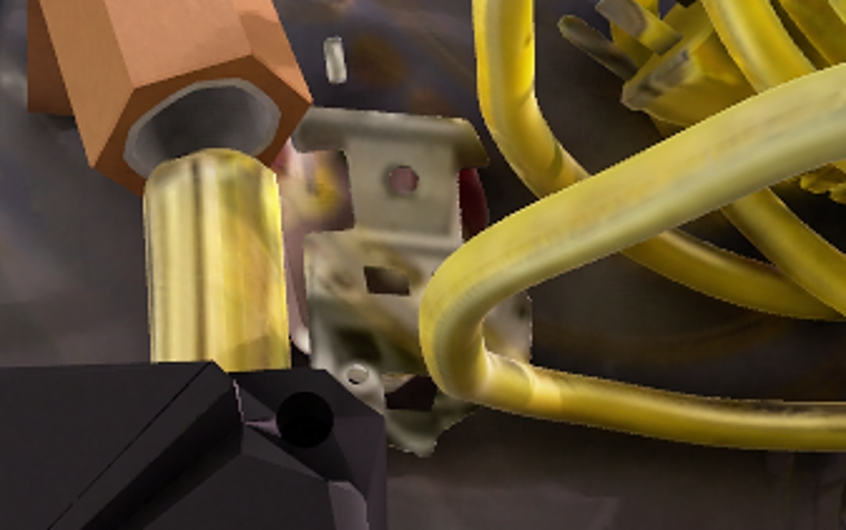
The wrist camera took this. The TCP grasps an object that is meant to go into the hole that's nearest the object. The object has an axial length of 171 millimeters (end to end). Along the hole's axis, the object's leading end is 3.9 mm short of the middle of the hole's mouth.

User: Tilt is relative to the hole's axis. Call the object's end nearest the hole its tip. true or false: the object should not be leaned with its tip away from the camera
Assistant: false
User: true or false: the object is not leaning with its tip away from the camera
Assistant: true
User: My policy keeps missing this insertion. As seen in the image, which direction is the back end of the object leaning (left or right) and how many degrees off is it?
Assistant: Left, 15 degrees
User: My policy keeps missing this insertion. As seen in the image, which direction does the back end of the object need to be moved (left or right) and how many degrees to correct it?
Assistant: Right, 15 degrees
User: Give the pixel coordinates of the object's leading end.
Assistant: (208, 156)
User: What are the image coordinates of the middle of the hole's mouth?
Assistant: (202, 136)
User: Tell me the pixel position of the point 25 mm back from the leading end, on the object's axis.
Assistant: (219, 335)
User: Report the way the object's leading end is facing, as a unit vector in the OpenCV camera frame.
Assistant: [-0.05, -0.98, 0.18]
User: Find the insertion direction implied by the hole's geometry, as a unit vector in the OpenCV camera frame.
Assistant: [-0.26, -0.85, 0.47]
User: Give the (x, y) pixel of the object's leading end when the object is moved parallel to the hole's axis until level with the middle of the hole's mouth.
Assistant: (200, 134)
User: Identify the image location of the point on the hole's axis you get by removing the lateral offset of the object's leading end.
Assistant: (210, 157)
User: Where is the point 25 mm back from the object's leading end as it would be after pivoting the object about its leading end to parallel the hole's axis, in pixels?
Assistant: (261, 306)
